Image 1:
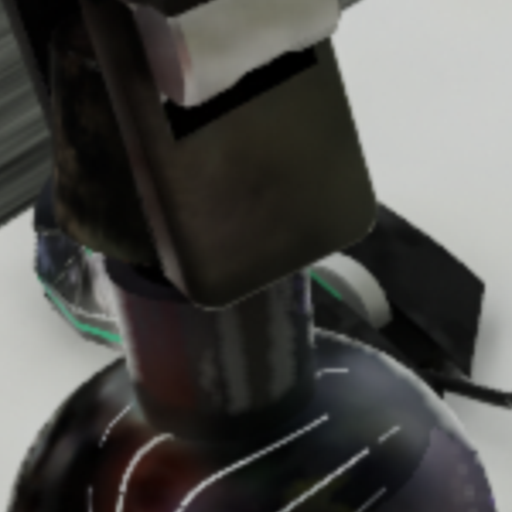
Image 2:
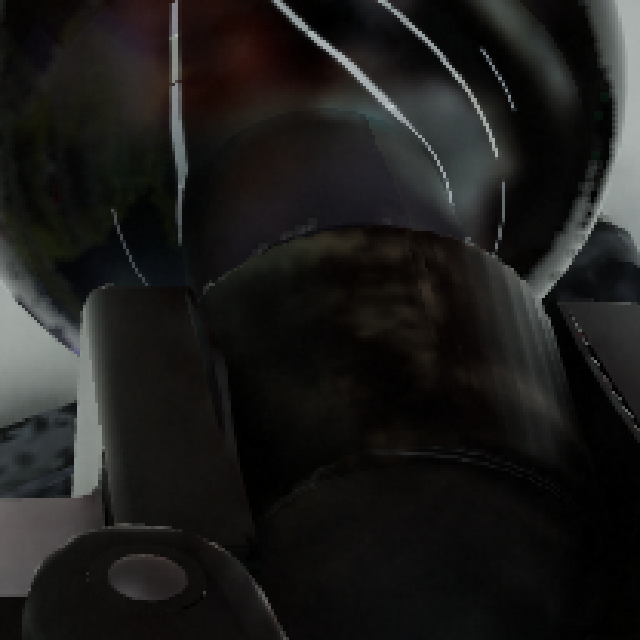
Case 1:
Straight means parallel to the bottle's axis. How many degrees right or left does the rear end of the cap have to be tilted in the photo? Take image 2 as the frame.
2.5° right.
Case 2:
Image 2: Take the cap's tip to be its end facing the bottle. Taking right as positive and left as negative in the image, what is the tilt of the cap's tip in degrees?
2.5°
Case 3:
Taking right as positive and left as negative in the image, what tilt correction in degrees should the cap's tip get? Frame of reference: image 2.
-2.5°
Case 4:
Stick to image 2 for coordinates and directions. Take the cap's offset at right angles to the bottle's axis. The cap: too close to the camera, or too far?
Too close
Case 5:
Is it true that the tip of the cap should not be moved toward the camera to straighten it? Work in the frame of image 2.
Yes
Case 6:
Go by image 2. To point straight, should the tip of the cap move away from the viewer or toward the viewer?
away
